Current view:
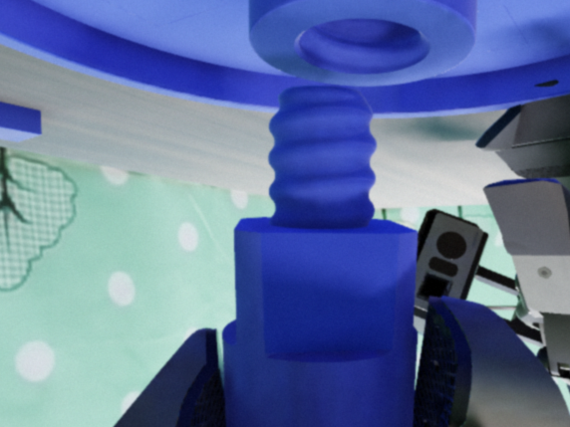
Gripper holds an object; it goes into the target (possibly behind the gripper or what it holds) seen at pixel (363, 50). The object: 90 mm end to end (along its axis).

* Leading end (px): (322, 92)
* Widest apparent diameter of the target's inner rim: 132 px
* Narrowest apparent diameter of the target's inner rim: 54 px
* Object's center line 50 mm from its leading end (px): (320, 331)
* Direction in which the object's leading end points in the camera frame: [0.02, -0.97, -0.25]
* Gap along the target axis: 0.0077 m
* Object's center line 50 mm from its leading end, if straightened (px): (320, 339)
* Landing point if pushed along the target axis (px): (323, 52)
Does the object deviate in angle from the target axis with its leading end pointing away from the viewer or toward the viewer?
Toward
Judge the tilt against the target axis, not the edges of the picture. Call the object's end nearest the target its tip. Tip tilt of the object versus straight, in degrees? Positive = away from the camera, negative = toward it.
-9°
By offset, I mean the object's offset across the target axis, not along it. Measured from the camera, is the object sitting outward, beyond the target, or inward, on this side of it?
Outward
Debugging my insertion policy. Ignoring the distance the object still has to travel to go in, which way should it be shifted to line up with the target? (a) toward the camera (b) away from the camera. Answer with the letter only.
a
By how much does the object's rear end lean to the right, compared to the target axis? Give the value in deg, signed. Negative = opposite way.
0
